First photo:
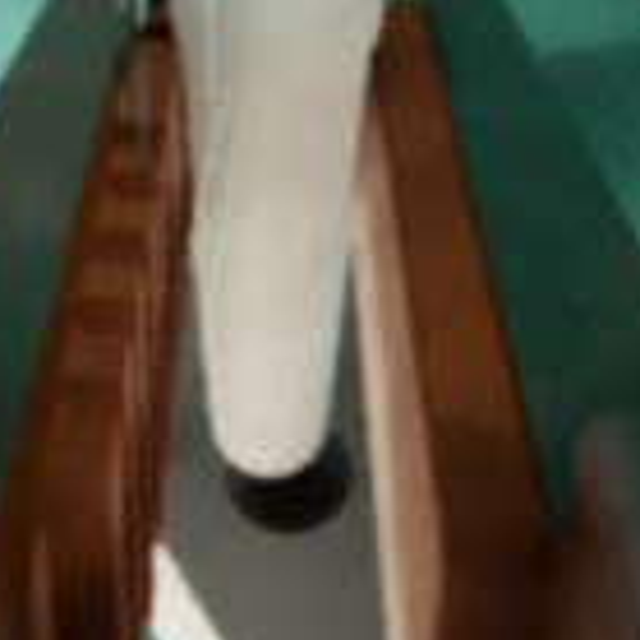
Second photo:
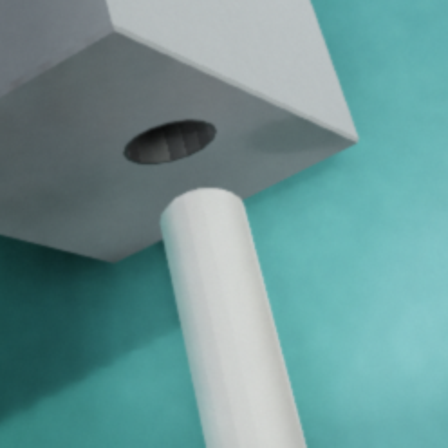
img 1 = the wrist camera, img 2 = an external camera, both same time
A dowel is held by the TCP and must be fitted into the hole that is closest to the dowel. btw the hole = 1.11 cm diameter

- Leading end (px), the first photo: (269, 422)
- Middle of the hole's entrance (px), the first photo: (289, 474)
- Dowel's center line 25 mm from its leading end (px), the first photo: (271, 311)
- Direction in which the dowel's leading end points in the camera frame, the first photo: [0.02, 0.54, 0.84]
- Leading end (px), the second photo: (200, 208)
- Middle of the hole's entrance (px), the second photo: (170, 142)
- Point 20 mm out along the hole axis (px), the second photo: (210, 292)
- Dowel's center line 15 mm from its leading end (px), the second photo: (225, 316)
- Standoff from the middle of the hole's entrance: 9.4 mm
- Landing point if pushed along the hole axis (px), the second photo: (181, 140)
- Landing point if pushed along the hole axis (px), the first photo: (273, 472)

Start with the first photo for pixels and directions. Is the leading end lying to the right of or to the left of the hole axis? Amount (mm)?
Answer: Left, 1.5 mm

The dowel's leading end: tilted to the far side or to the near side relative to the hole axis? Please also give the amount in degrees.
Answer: Far side, 12°

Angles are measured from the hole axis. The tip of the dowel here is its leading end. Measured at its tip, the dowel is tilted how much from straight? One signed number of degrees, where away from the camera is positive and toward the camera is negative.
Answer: +12°

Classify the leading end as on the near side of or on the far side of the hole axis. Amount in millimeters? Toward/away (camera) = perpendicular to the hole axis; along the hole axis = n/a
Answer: Far side, 0.3 mm

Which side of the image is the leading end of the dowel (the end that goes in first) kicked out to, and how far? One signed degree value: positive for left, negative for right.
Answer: 2°

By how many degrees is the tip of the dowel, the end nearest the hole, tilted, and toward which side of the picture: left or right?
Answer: 2° to the left
